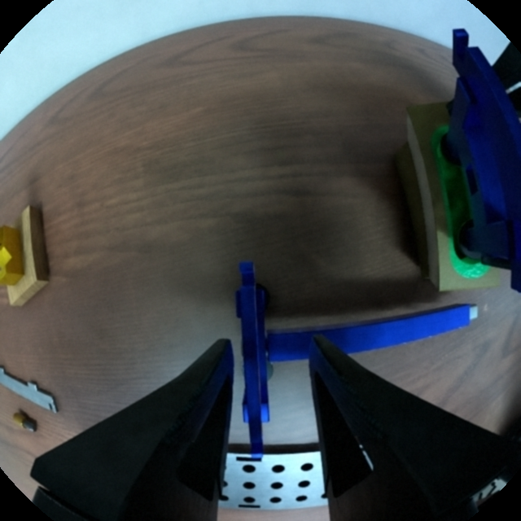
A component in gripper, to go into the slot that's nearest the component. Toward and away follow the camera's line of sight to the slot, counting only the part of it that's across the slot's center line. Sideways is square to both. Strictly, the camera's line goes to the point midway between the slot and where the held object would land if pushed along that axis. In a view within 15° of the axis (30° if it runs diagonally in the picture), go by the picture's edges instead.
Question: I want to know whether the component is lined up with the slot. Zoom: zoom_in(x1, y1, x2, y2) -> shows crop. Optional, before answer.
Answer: zoom_in(291, 70, 521, 300)
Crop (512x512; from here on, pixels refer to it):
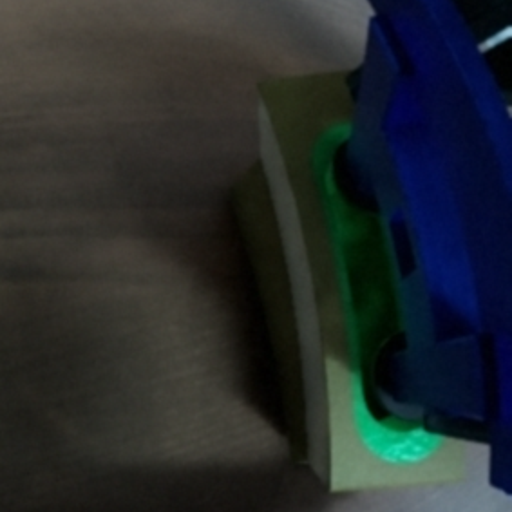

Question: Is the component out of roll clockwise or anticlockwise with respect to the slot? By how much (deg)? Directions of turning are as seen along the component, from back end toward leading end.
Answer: Anticlockwise, 1°

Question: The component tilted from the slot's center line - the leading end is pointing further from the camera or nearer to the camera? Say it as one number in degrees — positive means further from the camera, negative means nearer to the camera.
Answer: 2

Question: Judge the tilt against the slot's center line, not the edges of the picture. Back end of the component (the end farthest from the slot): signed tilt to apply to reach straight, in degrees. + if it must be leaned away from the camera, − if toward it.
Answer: 2°

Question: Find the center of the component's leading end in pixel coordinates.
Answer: x=393, y=273

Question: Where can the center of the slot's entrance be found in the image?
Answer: x=390, y=283

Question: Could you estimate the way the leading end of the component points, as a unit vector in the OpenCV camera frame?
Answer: [0.61, -0.08, 0.79]

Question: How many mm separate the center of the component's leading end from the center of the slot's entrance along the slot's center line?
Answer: 4.0 mm

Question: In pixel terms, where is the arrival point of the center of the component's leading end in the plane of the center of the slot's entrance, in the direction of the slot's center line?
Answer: x=389, y=276
